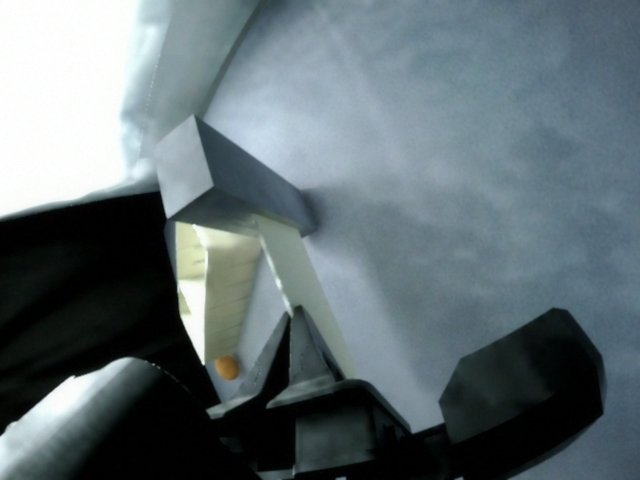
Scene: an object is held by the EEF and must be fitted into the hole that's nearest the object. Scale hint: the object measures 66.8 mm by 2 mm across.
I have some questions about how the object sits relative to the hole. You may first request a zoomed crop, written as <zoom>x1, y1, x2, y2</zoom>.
<zoom>150, 160, 410, 420</zoom>
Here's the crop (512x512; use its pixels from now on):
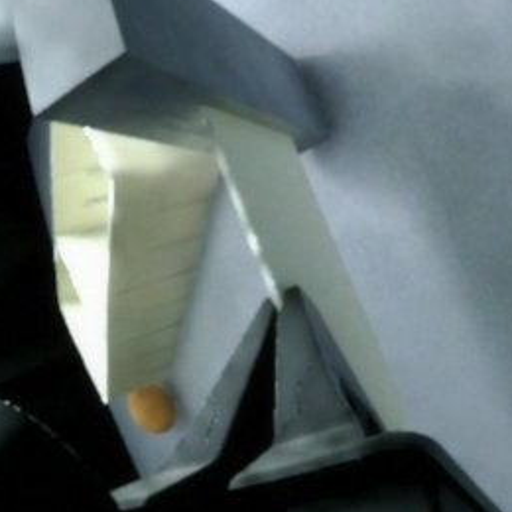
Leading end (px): [251, 124]
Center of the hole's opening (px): [219, 136]
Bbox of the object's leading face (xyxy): [198, 104, 290, 138]
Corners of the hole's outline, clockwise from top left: [152, 124], [166, 116], [267, 144], [256, 150]
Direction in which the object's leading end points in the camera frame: [-0.39, -0.90, 0.20]
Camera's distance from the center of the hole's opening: 18.3 cm
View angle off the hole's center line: 72 deg
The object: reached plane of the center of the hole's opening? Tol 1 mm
Yes
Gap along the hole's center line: 0 mm
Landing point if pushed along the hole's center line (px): [251, 123]
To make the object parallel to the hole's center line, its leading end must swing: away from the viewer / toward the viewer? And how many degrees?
0 deg
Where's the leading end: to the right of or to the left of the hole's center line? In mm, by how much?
11 mm right
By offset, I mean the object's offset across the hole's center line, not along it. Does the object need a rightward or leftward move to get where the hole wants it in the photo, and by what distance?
Leftward, 11 mm
